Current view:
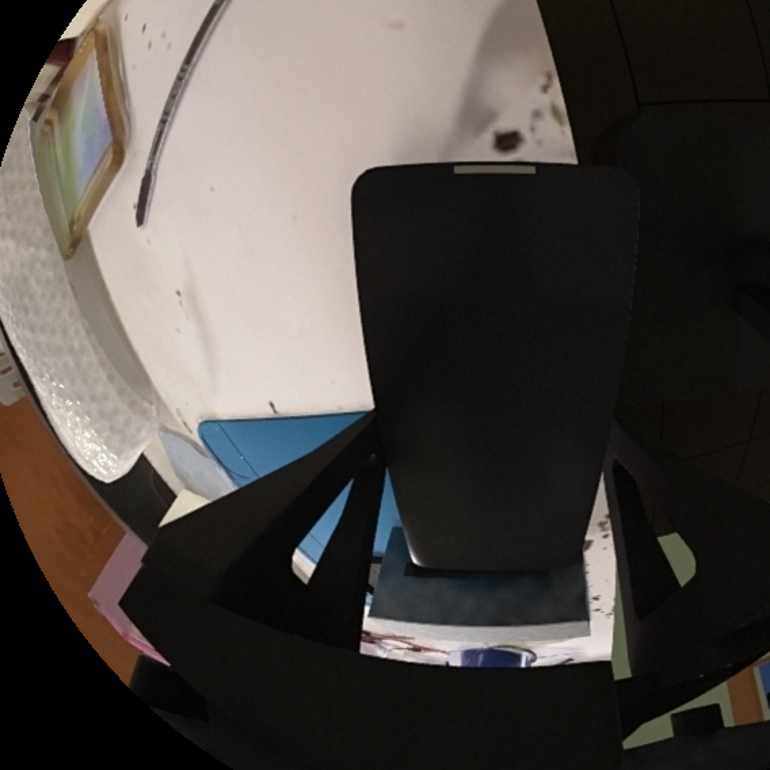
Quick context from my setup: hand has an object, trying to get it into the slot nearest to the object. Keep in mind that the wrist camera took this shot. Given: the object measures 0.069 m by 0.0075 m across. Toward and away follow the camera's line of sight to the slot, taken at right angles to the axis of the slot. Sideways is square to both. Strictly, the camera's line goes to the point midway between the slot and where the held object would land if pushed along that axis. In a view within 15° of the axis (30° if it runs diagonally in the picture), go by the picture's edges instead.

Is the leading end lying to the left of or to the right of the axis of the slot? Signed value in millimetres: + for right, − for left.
9.8
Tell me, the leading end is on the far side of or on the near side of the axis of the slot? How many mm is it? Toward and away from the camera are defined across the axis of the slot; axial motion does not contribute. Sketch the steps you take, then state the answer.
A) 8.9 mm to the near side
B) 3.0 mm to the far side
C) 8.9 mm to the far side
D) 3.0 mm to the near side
Leading end at [495, 564], slot at [473, 570]
Gap along the axis ≈ 10.3 mm
Pushed straight in, it lands at [501, 573]
Its miss has a component of 16.6 px to the near side
Scale that way ≈ 1.87 px/mm
Offset = 16.6 / 1.87 = 8.9 mm
Answer: A
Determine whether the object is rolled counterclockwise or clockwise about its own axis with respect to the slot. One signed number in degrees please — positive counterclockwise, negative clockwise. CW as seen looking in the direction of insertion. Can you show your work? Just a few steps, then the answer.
Across its leading end, its midline runs from [421, 560] to [569, 561]
Matched to the slot, that would run from [422, 557] to [570, 565]
So it's rolled about 4° counterclockwise
Answer: 4
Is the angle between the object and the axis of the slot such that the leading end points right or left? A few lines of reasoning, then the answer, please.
Leading end at [495, 564]
50 mm back along its center line: [495, 487]
If it were straight, that would be at [458, 502]
The difference has a component of 39.0 px right
At about 2.99 px/mm, that's 39.0 / 2.99 = 13.0 mm
Its back end leans asin(13.0 / 50) = 15° that way, so its leading end points left
Answer: Left
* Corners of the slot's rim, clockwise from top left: [406, 562], [549, 557], [550, 573], [403, 576]
